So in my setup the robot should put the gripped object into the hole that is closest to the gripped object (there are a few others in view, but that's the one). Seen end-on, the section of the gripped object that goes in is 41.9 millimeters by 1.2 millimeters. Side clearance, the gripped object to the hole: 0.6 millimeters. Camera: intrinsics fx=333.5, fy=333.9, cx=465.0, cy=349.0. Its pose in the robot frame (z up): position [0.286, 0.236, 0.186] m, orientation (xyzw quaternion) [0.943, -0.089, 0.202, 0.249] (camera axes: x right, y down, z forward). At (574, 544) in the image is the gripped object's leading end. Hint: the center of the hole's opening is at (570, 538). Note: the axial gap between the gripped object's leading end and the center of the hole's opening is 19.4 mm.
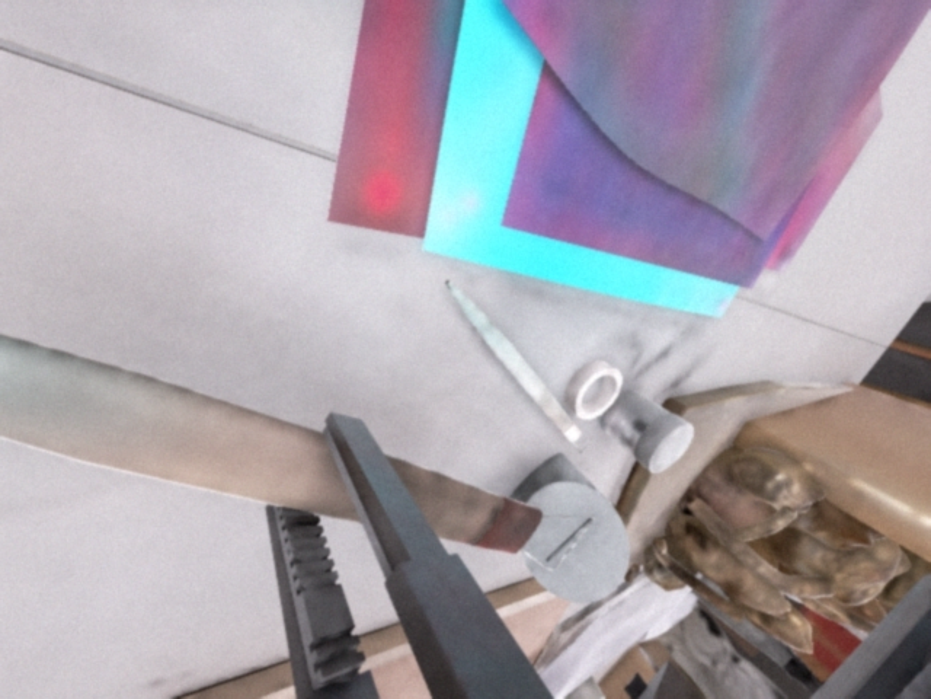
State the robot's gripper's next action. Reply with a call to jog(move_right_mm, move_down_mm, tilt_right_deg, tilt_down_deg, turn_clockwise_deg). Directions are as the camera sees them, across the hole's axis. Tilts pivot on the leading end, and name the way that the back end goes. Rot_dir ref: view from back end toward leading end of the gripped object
jog(-3.4, -0.6, 25, 13, 6)

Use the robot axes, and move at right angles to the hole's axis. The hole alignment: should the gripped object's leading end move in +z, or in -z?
-z

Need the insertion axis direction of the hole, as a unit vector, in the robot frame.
[0.51, -0.77, -0.39]

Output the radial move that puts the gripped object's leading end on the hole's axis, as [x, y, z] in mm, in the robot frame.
[-2.4, -0.4, -2.4]

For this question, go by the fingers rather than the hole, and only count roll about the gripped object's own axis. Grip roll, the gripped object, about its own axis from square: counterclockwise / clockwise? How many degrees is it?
counterclockwise, 1 deg
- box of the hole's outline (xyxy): [546, 515, 594, 561]
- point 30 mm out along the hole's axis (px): (566, 545)
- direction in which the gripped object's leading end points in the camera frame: [0.70, 0.47, 0.54]
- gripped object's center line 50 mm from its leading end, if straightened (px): (567, 560)
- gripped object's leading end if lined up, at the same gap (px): (568, 543)
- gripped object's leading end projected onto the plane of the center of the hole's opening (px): (576, 539)
